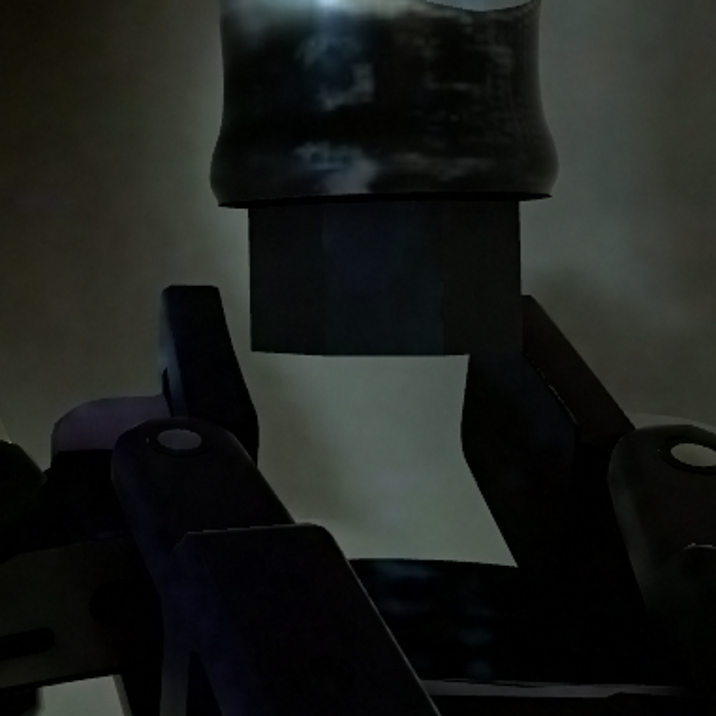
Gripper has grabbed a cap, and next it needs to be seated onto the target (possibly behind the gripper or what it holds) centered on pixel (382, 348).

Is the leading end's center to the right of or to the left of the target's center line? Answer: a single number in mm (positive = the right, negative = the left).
2
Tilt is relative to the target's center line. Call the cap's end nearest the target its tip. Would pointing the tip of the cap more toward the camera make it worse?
No
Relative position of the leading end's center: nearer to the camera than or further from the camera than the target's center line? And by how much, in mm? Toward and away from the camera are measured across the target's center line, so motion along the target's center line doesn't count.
Unclear from this view: somewhere between 6 mm nearer and 8 mm further. A closer look or another angle would help.
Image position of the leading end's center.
x=406, y=585
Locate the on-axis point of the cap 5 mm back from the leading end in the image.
x=408, y=639
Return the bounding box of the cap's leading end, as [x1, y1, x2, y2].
[236, 558, 587, 608]
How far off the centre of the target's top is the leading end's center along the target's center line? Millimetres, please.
23 mm
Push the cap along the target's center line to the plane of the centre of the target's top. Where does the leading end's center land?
x=401, y=350
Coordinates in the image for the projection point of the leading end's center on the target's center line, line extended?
x=387, y=578
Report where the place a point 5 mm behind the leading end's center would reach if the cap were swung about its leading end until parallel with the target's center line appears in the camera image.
x=407, y=637
